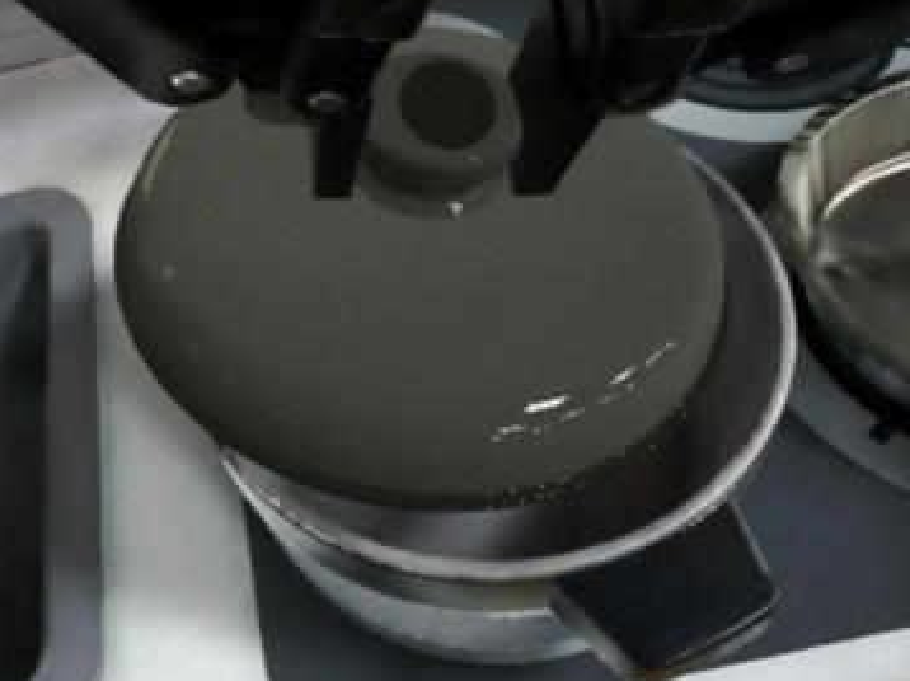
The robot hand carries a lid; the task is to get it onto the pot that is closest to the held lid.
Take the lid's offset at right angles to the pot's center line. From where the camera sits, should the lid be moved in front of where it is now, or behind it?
in front
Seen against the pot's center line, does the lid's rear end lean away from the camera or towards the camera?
away
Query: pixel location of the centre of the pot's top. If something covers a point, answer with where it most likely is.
(469, 285)
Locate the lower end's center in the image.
(414, 239)
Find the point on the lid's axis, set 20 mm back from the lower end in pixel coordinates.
(425, 167)
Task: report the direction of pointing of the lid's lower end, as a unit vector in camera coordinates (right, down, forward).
[0.00, 0.66, 0.75]
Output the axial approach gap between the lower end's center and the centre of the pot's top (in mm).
14.1
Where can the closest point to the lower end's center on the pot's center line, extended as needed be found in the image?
(468, 243)
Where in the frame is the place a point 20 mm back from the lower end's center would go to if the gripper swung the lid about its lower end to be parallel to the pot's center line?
(407, 170)
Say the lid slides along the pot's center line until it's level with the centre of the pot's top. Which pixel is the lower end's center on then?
(418, 281)
